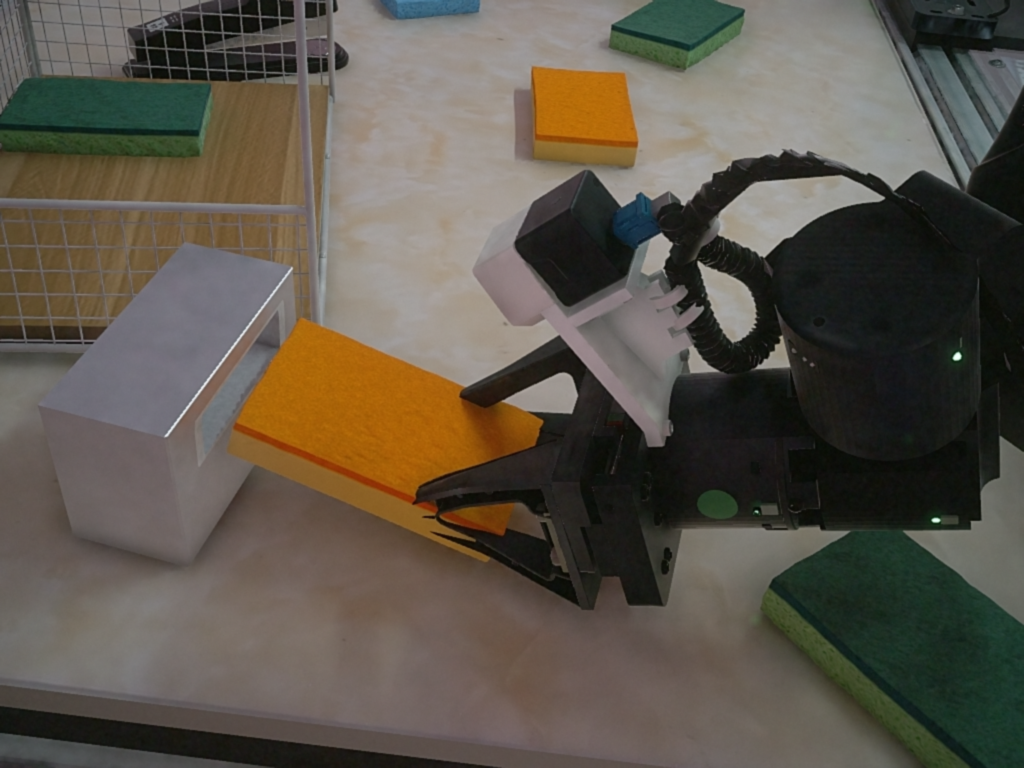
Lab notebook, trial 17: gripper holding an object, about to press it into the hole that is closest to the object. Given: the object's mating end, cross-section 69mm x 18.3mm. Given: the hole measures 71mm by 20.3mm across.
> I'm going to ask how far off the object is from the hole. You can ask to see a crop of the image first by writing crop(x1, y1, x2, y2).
crop(80, 180, 530, 630)
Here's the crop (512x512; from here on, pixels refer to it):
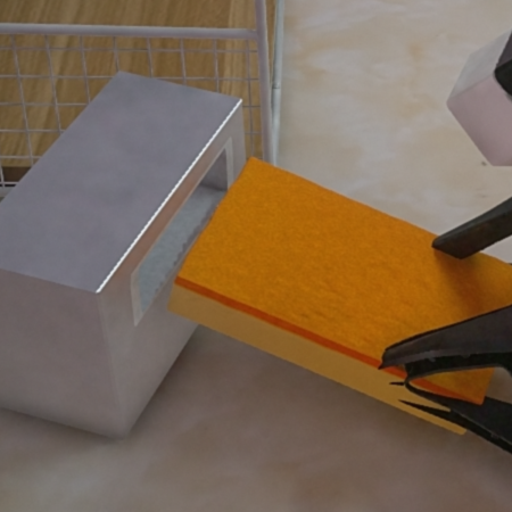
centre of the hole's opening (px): [185, 226]
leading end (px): [208, 229]
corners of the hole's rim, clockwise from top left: [225, 147], [228, 189], [142, 313], [136, 269]
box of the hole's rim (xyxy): [136, 147, 228, 313]
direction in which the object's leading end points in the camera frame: [-0.92, -0.39, -0.03]
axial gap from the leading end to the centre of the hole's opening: 6.6 mm
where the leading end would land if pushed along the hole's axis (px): [191, 225]

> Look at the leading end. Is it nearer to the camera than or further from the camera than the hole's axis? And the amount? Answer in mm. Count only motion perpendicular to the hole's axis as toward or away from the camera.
further, 5.2 mm

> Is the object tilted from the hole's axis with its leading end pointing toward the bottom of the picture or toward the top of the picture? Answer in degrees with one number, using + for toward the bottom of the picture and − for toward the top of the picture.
-9

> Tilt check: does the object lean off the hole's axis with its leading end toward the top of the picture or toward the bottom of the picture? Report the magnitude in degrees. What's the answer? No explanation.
up, 9 degrees

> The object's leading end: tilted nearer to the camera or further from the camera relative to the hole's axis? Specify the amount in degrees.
nearer, 11 degrees
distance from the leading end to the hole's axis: 5.3 mm
